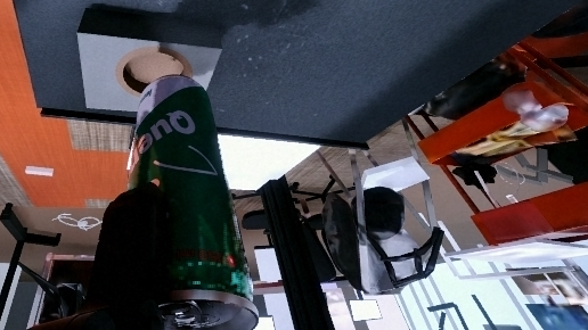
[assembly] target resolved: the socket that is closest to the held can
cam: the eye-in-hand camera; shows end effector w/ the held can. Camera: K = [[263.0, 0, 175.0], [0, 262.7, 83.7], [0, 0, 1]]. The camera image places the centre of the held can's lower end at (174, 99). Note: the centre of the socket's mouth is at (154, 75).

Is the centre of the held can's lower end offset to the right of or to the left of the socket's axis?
Right

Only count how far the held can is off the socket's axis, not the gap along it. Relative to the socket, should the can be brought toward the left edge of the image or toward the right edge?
It should be brought toward the left edge.

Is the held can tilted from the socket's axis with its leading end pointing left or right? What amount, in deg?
Right, 1 degree
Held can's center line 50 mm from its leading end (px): (176, 149)
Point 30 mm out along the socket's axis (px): (153, 102)
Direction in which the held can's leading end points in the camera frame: [-0.03, -0.55, 0.83]
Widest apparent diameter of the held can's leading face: 61 px
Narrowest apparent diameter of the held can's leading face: 49 px

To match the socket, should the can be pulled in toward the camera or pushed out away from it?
Pushed out

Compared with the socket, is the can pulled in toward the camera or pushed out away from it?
Pulled in
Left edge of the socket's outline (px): (123, 76)

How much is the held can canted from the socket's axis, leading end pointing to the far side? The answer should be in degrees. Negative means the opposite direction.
15

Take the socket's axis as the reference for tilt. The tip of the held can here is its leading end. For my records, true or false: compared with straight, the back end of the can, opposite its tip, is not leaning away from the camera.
True
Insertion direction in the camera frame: [-0.03, -0.74, 0.67]
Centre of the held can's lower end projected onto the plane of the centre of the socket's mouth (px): (172, 63)
